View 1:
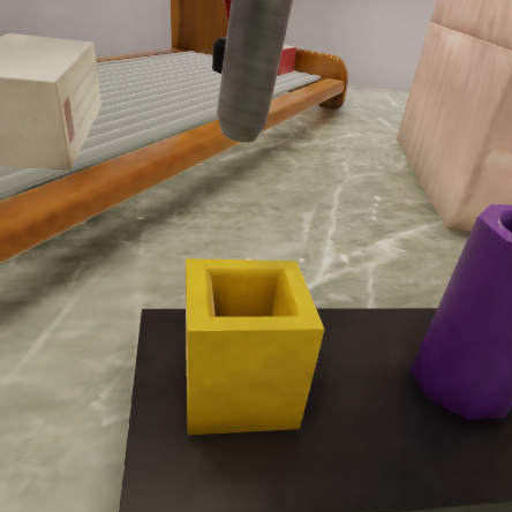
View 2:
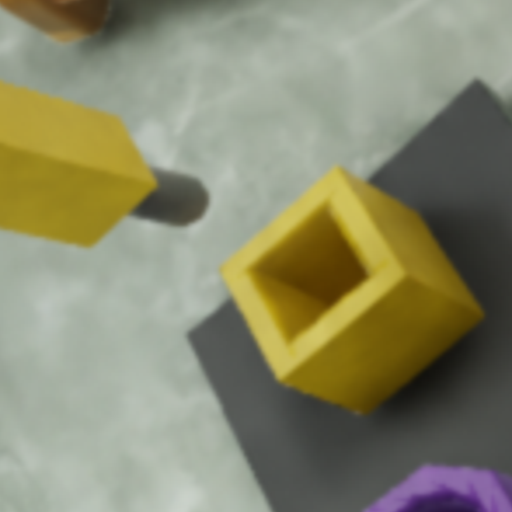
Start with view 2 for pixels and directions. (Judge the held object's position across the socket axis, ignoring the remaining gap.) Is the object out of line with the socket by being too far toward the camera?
No
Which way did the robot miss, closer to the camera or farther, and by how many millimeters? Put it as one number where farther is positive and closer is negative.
+4.4 mm
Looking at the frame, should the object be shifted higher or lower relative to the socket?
Lower
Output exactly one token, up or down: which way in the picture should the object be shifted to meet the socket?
down
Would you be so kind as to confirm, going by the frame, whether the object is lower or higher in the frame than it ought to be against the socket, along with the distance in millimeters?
Higher, 1.3 mm
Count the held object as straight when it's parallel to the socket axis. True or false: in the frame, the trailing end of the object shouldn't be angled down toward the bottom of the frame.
True
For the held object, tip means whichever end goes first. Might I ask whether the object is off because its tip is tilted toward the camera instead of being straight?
No
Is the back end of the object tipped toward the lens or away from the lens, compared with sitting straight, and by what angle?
Toward the lens, 2.2°
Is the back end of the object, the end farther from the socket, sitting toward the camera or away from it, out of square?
Toward the camera
